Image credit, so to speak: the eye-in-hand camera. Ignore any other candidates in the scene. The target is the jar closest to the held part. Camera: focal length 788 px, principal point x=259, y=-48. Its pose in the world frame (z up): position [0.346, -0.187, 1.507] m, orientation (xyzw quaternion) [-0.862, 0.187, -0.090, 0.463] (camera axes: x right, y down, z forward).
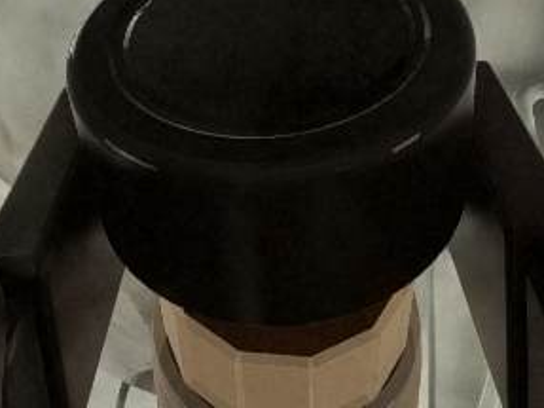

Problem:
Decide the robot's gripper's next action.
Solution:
Swing the held part's back end 4° to the right and 3° toward the viewer, pivoting on its lower end. Shift the held part 7 mm away from the viewer. Then slide it straight on.
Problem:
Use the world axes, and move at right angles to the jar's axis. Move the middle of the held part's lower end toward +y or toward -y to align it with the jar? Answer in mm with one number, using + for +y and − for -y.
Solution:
6
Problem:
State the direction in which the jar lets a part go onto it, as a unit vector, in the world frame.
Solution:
[0.00, 0.00, -1.00]
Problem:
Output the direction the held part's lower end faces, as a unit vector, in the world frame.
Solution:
[0.04, -0.08, -1.00]
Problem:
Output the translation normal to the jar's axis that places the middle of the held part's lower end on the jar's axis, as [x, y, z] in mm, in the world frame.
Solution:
[3.6, 6.2, 0.0]
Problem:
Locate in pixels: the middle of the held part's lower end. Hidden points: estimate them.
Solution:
x=280, y=162
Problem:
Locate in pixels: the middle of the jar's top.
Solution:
x=285, y=239
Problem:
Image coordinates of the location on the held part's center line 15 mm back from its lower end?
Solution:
x=271, y=63
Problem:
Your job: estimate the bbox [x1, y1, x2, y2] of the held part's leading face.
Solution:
[100, 51, 468, 327]
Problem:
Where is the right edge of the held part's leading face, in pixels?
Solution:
x=464, y=154
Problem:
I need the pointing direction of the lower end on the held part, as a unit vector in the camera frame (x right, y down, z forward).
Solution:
[0.08, 0.86, 0.50]
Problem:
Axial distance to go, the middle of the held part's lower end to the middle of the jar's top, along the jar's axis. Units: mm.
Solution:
25 mm
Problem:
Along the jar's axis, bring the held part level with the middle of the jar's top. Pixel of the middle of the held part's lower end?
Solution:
x=281, y=283
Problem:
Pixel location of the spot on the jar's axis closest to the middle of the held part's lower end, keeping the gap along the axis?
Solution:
x=285, y=118
